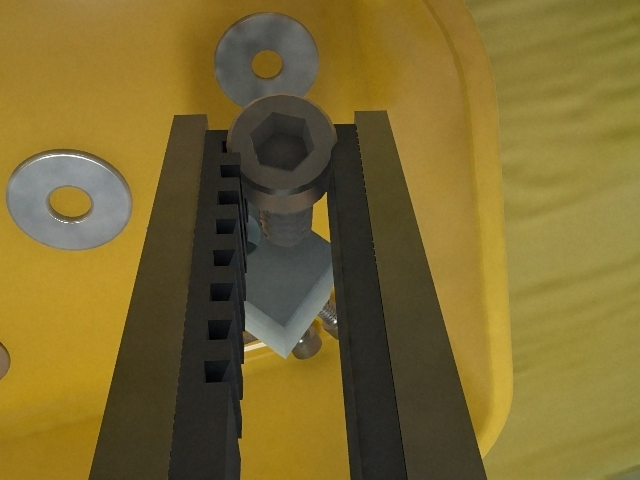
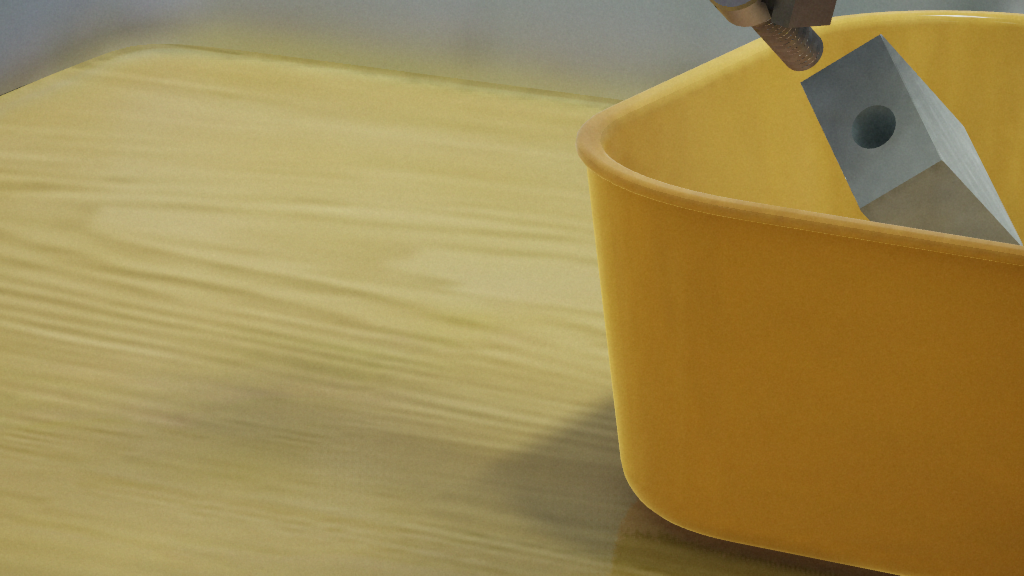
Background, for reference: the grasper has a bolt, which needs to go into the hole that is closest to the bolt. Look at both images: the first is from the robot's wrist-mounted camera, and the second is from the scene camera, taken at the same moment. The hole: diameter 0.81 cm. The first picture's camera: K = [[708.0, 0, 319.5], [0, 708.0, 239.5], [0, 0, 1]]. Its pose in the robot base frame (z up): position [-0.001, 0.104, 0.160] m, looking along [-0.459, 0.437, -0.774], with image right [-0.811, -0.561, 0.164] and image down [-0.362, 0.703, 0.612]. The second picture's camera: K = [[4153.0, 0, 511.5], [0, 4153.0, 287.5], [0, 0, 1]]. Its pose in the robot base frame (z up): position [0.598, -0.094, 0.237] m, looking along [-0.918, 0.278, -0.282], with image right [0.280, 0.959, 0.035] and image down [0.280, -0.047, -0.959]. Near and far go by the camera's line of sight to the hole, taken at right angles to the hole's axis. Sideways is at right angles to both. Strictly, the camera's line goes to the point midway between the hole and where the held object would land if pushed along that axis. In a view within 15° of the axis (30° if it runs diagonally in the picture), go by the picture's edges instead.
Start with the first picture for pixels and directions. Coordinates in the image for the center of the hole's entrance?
(236, 234)
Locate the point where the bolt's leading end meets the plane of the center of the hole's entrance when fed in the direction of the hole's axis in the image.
(286, 254)
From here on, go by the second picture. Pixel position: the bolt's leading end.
(804, 52)
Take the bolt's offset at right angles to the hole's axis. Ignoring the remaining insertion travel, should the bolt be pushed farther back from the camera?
No.
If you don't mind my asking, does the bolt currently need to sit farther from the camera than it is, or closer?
closer
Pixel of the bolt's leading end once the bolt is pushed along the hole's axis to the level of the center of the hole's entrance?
(843, 94)
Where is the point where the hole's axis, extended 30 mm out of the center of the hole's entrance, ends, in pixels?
(803, 52)
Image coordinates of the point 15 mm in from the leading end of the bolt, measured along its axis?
(769, 14)
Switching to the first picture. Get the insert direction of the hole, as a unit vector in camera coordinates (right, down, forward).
[-0.04, 0.28, 0.96]
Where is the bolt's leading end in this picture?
(286, 222)
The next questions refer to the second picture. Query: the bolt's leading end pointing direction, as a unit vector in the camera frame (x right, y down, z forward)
[0.44, 0.38, 0.81]
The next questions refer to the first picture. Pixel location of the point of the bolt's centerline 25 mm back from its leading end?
(282, 155)
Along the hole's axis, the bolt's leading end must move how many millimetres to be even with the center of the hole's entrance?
17 mm
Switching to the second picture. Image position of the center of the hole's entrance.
(873, 126)
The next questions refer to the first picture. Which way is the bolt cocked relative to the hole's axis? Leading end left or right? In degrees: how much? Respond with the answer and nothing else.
Right, 1°
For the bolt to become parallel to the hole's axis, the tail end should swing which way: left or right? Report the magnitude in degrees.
Right, 1°
